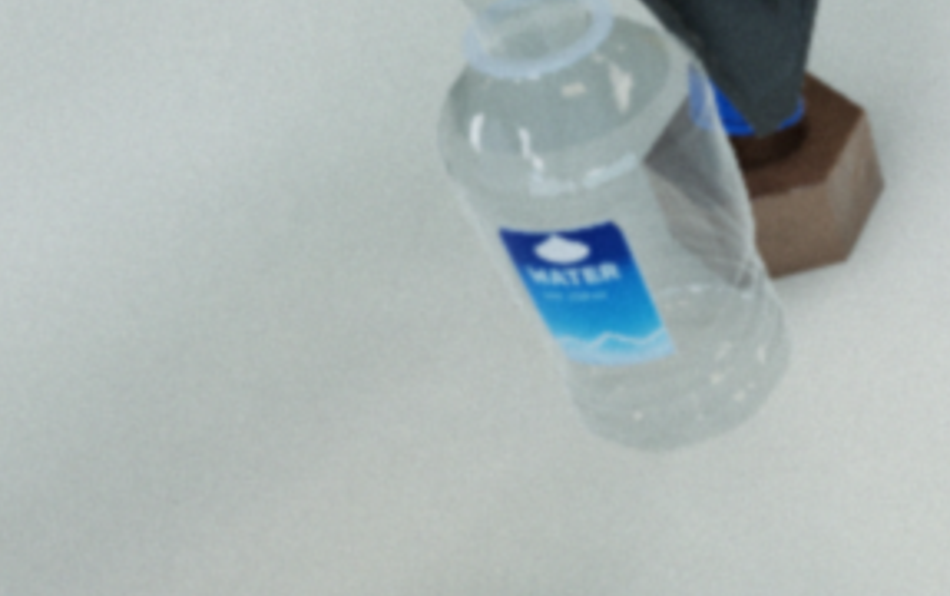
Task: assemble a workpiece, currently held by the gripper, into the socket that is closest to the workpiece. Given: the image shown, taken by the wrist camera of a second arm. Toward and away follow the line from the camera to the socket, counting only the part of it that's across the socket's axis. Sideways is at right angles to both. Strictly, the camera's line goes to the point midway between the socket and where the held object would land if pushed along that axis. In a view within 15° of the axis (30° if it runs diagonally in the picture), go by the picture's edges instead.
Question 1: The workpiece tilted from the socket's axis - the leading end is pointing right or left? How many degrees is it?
left, 12.2°
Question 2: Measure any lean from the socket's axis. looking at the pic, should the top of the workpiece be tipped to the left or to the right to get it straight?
left
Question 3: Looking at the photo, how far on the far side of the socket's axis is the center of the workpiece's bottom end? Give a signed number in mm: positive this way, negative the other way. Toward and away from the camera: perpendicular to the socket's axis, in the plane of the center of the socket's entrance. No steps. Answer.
-6.1
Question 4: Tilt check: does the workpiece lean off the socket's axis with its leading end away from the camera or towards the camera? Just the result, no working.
towards
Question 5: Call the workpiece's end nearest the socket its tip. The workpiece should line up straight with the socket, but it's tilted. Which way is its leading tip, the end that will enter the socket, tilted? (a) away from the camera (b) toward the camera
b
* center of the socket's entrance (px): (754, 133)
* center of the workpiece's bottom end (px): (747, 113)
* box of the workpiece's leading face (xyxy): [690, 92, 802, 134]
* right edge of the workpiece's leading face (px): (802, 108)
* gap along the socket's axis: 12.7 mm
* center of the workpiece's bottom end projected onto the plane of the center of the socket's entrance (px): (758, 146)
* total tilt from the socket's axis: 19.2°
